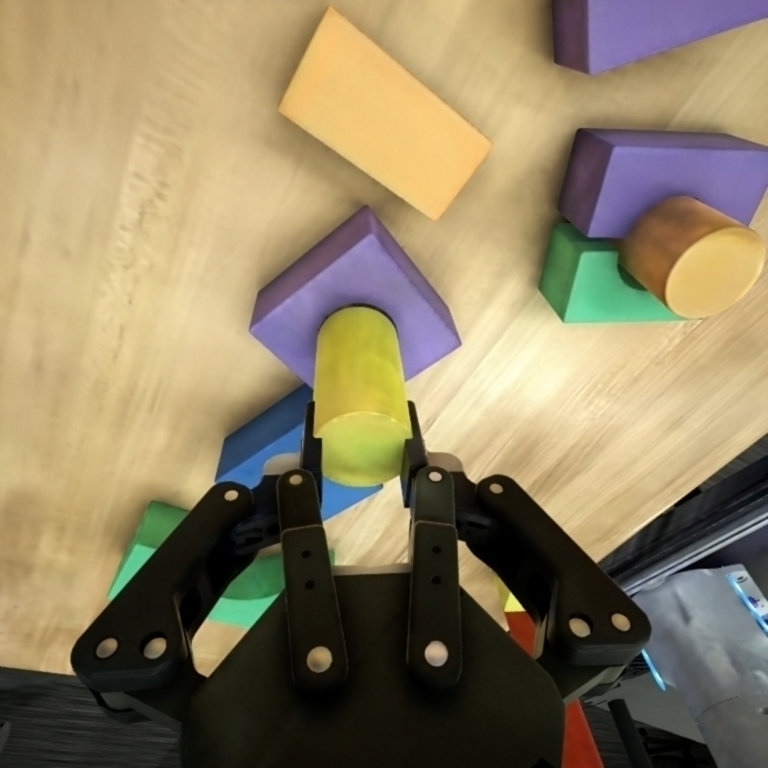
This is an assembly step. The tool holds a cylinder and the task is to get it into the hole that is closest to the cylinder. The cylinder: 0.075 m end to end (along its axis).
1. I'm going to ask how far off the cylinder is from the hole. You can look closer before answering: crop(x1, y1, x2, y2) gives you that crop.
crop(230, 230, 510, 510)
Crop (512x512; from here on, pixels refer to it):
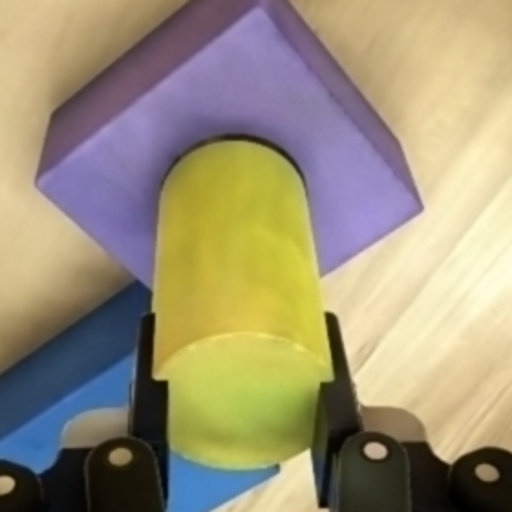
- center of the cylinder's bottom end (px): (233, 203)
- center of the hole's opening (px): (233, 198)
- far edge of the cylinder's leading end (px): (237, 261)
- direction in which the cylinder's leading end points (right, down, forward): [-0.07, -0.61, 0.79]
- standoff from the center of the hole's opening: 5.0 mm
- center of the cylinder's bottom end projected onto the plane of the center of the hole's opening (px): (232, 193)

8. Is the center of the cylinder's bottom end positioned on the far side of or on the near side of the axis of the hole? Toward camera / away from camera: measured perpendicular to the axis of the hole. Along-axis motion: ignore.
near side

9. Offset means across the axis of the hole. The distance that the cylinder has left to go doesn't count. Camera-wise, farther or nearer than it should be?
Nearer

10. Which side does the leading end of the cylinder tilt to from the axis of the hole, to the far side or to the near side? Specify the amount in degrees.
0°
